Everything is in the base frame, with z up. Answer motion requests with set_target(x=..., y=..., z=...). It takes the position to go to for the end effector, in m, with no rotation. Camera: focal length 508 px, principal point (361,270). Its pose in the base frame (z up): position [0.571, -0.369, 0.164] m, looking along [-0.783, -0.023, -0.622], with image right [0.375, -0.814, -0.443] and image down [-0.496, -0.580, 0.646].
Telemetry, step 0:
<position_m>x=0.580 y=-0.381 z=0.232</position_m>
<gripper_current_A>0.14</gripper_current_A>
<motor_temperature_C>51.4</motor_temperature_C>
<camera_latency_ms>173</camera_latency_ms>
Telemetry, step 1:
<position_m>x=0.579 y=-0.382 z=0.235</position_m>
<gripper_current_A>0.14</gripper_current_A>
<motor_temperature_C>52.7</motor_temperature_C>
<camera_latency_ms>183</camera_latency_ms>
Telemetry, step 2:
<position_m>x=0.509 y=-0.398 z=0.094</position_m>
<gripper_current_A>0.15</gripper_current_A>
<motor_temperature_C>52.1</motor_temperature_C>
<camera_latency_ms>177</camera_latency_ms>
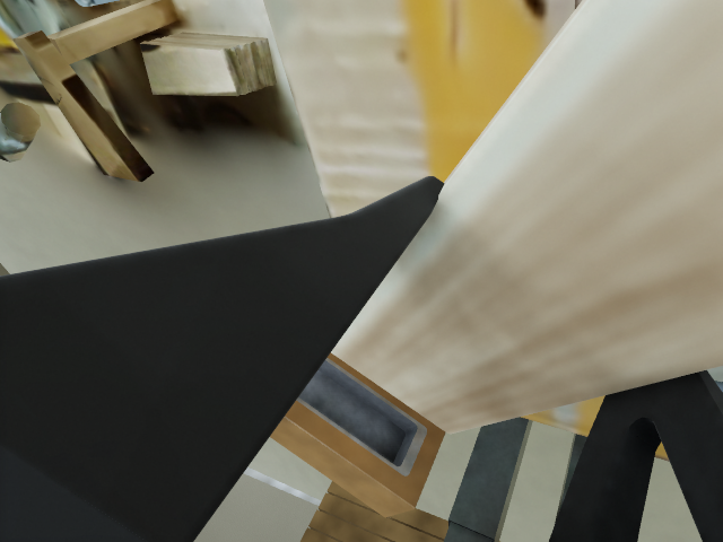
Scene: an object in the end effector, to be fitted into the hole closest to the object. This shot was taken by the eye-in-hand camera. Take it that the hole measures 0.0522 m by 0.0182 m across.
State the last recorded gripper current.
0.15 A
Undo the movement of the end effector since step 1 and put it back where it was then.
set_target(x=0.579, y=-0.382, z=0.235)
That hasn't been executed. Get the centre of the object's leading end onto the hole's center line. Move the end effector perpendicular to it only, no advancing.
set_target(x=0.509, y=-0.397, z=0.094)
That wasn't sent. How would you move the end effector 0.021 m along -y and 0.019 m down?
set_target(x=0.509, y=-0.419, z=0.075)
